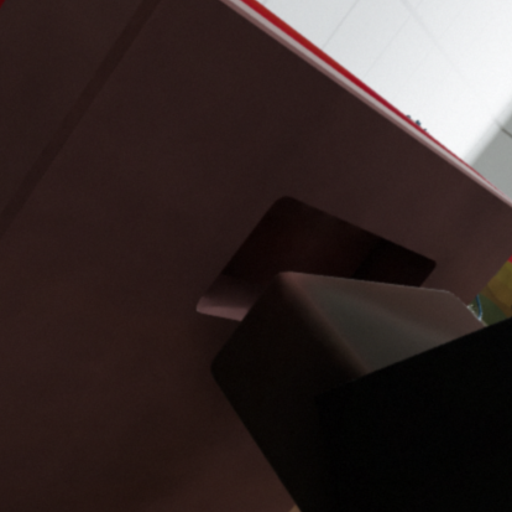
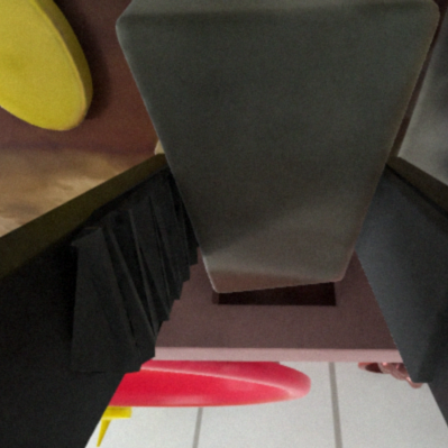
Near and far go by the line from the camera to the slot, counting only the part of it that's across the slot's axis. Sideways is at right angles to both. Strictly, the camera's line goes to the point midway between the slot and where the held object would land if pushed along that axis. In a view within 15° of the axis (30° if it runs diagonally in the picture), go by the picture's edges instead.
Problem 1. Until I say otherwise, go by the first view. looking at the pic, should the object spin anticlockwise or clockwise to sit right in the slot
clockwise
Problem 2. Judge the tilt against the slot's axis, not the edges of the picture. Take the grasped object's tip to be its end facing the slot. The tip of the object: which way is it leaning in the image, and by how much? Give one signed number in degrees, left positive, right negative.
-3°
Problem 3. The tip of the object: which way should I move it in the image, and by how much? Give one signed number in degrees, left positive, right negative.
3°
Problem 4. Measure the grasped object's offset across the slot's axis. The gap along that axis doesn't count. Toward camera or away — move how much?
1 mm toward the camera.
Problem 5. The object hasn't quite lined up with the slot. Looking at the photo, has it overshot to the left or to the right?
It has overshot to the left.
